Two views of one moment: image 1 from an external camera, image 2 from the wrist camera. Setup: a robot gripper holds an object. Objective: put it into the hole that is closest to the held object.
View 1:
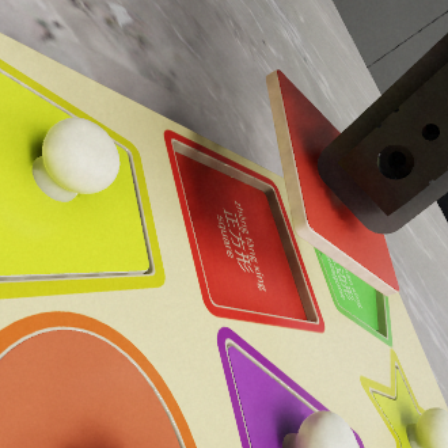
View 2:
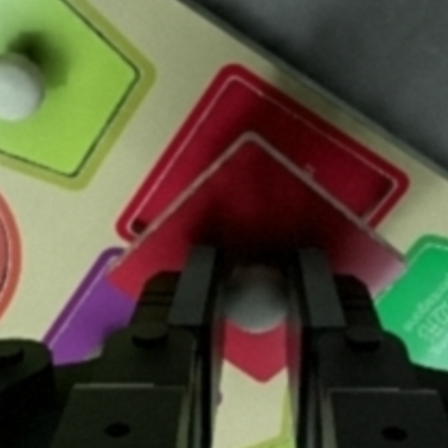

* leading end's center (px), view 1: x=327, y=188
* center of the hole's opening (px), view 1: x=248, y=234
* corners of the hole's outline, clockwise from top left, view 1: x=171, y=138, x=273, y=186, x=319, y=323, x=212, y=304
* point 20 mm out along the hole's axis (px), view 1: x=313, y=195
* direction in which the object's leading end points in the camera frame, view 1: [-0.78, 0.40, 0.48]
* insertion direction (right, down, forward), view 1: [-0.74, 0.48, 0.48]
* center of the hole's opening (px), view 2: x=260, y=206
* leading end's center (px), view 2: x=257, y=263
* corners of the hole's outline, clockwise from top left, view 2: x=232, y=74, x=398, y=182, x=285, y=318, x=126, y=229
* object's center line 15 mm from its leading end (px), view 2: x=256, y=313
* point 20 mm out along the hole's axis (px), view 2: x=260, y=251
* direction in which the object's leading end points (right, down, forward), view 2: [-0.02, -0.54, 0.84]
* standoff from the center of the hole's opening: 24.1 mm
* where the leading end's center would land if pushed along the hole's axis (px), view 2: x=258, y=207
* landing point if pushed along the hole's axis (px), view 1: x=248, y=236
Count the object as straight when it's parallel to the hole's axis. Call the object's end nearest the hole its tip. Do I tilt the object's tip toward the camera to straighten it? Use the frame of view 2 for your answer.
No.
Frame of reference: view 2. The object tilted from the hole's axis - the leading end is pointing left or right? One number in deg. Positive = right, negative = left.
0.0
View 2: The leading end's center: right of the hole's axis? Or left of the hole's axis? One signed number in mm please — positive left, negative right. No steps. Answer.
0.6
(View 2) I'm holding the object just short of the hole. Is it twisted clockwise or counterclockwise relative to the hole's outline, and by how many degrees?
Clockwise, 8.5 degrees.
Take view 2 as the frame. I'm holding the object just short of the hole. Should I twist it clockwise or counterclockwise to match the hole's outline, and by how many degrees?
Counterclockwise, 8.5 degrees.
